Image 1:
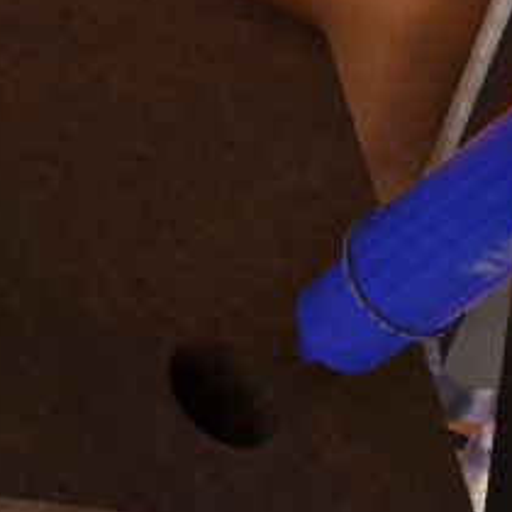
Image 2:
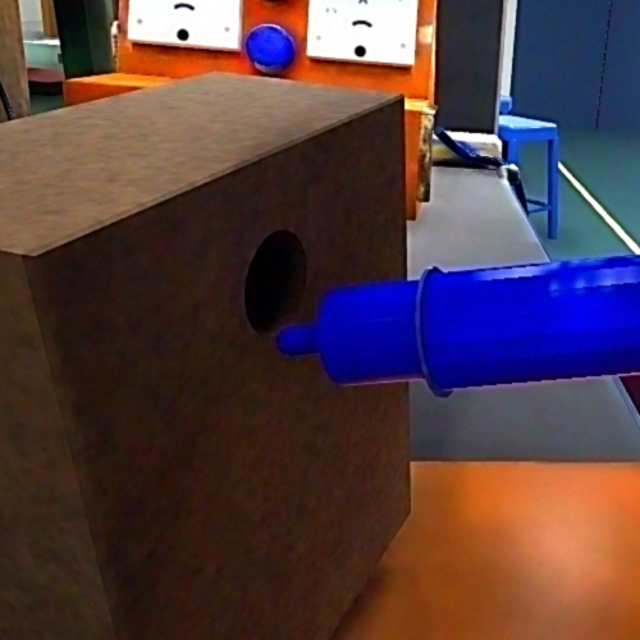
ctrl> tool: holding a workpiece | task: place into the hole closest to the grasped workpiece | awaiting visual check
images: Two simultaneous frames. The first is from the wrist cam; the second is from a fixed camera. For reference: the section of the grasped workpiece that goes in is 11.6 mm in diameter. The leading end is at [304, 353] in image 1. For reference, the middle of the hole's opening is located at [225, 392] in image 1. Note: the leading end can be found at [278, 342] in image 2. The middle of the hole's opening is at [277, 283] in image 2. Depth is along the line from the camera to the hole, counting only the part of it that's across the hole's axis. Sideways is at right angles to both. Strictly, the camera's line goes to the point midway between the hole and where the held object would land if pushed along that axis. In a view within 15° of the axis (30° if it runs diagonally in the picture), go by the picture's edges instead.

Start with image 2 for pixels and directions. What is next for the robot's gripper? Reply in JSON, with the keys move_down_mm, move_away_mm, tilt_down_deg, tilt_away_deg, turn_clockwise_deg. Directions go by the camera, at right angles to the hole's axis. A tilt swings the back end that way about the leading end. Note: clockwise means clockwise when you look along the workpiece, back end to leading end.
{"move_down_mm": -7.3, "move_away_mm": 4.9, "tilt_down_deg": 16, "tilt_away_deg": -1, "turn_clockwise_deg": 0}
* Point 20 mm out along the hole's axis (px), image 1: [344, 285]
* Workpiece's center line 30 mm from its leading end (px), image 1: [460, 237]
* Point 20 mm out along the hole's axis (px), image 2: [419, 310]
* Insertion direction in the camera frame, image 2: [-0.96, -0.17, 0.24]
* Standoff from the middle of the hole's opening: 0.48 cm
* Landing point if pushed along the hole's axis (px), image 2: [244, 335]
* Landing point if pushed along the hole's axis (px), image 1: [278, 376]
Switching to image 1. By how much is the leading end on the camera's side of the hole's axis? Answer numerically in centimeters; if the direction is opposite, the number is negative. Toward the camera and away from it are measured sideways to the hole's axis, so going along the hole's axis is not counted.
-0.84
